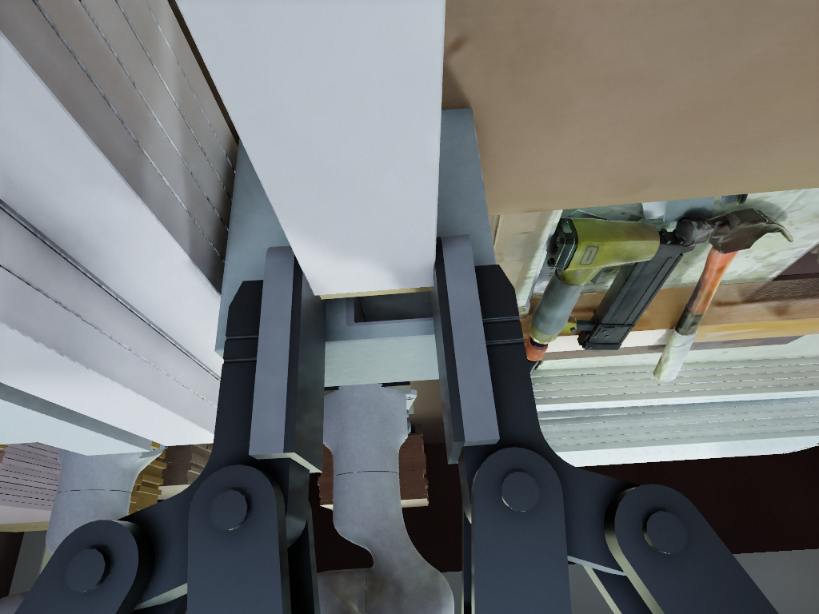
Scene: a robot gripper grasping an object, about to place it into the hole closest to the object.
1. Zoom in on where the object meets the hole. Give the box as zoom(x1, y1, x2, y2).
zoom(210, 0, 650, 440)
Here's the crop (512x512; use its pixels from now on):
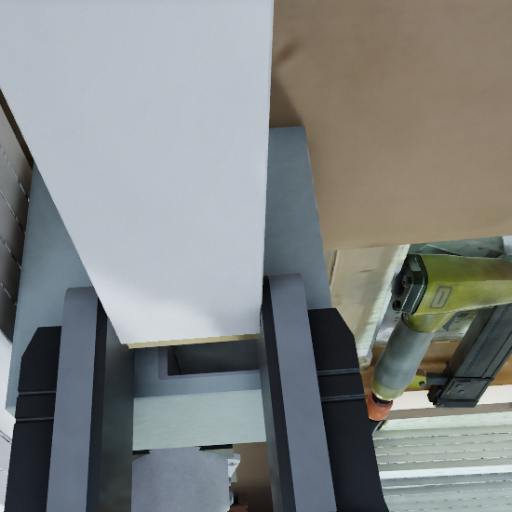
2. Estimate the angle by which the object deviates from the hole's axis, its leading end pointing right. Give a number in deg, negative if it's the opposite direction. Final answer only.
-0.4
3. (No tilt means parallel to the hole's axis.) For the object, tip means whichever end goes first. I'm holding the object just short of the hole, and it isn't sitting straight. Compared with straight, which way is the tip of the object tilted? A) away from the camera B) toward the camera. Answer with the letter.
A
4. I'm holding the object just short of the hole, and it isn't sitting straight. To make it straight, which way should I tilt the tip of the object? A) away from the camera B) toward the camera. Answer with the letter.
B
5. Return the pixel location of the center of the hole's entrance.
(229, 347)
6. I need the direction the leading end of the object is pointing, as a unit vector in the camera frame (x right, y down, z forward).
[0.03, 0.40, 0.91]
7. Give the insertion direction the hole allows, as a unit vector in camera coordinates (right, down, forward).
[0.04, 0.43, 0.90]
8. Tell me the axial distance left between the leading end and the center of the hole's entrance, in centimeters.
0.8 cm
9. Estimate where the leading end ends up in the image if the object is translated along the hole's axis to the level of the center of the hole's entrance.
(197, 353)
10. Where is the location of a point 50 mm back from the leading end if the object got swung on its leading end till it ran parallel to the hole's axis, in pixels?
(142, 89)
